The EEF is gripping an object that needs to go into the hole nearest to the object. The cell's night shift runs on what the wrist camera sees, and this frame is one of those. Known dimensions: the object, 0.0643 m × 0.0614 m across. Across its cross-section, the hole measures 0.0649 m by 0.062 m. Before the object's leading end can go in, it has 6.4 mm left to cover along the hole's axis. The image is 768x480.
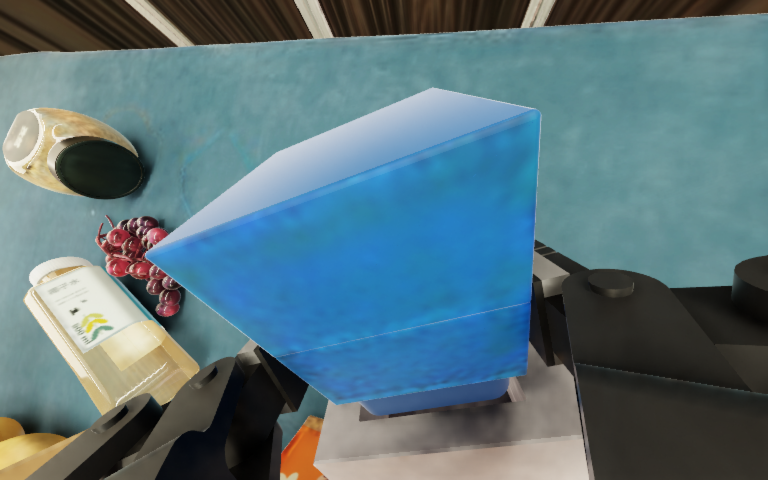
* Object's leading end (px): (422, 335)
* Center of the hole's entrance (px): (426, 342)
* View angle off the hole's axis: 39°
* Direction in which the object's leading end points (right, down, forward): [0.33, 0.76, 0.57]
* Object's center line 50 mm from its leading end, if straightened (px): (391, 251)
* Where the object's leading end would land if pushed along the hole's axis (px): (425, 344)
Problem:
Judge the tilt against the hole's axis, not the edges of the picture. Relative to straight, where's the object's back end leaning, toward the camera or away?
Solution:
It's leaning toward the camera.
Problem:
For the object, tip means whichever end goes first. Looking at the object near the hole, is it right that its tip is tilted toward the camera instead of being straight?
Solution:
No
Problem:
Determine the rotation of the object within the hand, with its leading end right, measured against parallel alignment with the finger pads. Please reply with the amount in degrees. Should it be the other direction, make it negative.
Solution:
-1
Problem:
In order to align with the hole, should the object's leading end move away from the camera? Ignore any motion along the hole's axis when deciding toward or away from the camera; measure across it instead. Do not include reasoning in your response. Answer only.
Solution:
Yes
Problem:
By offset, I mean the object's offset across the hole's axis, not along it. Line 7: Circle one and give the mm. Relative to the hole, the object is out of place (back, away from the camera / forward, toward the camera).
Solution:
Forward, toward the camera, 1.0 mm
